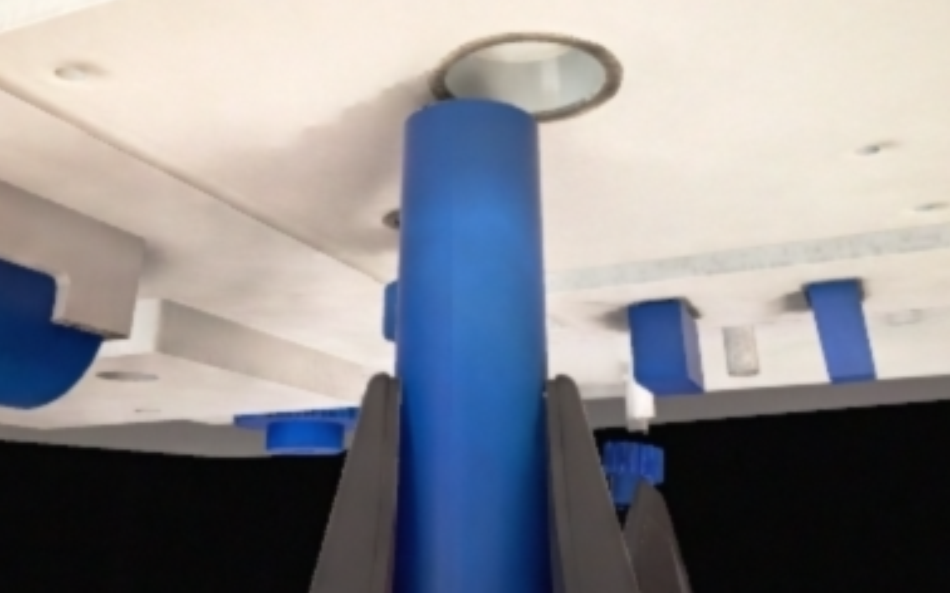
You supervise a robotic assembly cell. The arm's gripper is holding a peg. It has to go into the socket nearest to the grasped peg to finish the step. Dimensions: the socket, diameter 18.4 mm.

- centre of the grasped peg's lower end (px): (470, 126)
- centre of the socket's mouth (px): (524, 82)
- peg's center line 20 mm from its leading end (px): (471, 298)
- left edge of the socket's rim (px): (444, 84)
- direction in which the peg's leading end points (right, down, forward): [0.01, -0.91, 0.42]
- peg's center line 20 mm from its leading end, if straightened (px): (472, 297)
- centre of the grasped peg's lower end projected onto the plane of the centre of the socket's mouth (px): (470, 89)
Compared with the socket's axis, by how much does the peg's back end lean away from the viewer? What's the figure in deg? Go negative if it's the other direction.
1
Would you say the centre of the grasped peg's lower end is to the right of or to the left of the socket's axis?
left
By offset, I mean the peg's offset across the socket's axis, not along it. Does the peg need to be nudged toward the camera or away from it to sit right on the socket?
Toward it
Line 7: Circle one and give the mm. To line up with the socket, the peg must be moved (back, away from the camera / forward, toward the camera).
Forward, toward the camera, 1 mm
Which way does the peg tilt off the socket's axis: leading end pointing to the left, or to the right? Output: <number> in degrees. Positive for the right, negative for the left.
0
